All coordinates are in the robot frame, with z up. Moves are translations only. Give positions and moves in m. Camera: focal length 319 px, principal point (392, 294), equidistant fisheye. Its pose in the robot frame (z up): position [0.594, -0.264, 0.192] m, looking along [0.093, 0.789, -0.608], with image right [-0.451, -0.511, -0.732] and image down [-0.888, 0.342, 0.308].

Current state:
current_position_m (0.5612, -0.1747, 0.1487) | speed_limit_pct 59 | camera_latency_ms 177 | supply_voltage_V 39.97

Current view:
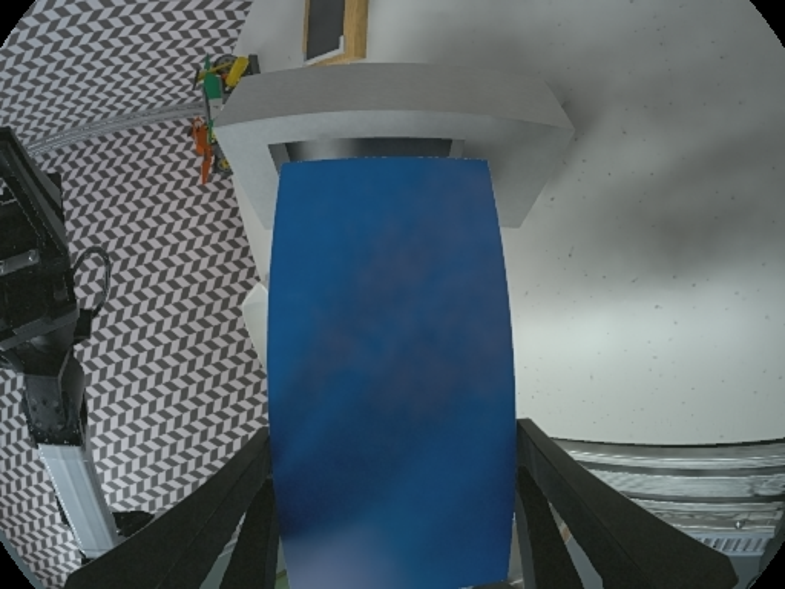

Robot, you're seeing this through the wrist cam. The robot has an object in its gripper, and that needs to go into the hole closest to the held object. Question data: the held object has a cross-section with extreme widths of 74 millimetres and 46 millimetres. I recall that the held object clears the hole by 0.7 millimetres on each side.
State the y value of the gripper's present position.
-0.1747 m
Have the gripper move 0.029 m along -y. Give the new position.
(0.5612, -0.2037, 0.1487)
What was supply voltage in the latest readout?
39.97 V
